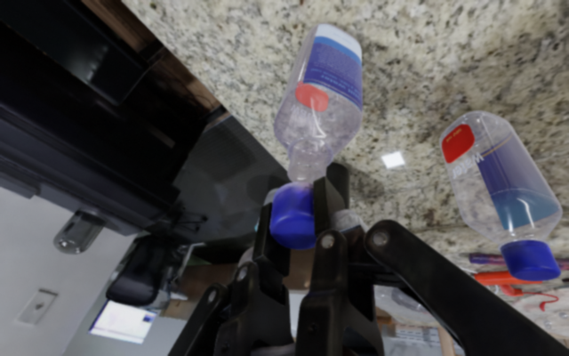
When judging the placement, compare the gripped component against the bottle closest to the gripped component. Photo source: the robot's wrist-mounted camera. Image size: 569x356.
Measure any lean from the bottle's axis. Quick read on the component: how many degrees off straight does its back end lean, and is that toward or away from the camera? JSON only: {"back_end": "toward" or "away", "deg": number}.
{"back_end": "toward", "deg": 14}

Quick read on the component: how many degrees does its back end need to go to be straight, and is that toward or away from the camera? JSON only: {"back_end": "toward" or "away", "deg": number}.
{"back_end": "away", "deg": 14}

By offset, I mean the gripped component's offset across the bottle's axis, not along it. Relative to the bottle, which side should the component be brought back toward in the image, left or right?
Right

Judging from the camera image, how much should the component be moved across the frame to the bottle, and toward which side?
1.1 mm toward the right

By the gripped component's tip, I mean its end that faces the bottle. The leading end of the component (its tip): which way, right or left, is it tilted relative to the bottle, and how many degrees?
Left, 6°

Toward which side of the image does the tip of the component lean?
Left

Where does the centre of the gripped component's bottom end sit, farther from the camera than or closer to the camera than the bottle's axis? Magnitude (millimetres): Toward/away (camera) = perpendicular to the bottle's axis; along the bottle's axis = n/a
4.3 mm closer

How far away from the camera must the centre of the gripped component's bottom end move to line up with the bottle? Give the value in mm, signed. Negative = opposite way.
4.3
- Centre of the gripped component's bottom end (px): (299, 201)
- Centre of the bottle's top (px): (306, 175)
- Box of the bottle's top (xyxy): [287, 162, 325, 187]
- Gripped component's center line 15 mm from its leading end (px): (299, 221)
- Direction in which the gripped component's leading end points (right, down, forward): [0.07, -0.61, 0.79]

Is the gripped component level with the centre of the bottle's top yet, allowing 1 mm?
No
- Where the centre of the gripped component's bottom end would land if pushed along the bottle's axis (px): (305, 171)
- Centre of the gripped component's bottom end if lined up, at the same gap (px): (300, 206)
